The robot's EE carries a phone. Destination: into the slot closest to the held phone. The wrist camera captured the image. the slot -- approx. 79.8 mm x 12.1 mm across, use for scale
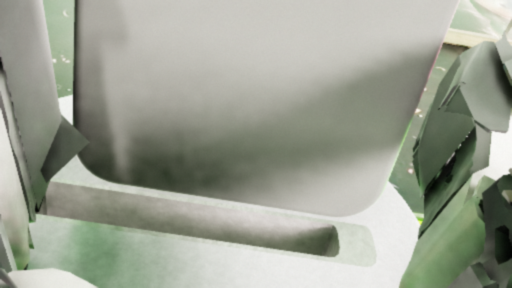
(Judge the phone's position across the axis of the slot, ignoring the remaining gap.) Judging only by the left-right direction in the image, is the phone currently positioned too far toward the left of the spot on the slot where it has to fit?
No
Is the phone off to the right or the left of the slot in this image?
The right
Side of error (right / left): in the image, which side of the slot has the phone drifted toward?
Right
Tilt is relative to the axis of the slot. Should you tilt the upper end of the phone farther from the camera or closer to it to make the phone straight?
closer
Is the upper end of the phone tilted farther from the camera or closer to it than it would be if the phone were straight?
farther
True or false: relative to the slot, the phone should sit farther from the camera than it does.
False
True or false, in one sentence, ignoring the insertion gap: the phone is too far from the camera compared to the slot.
True, it is too far from the camera.
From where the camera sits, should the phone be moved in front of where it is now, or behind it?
in front
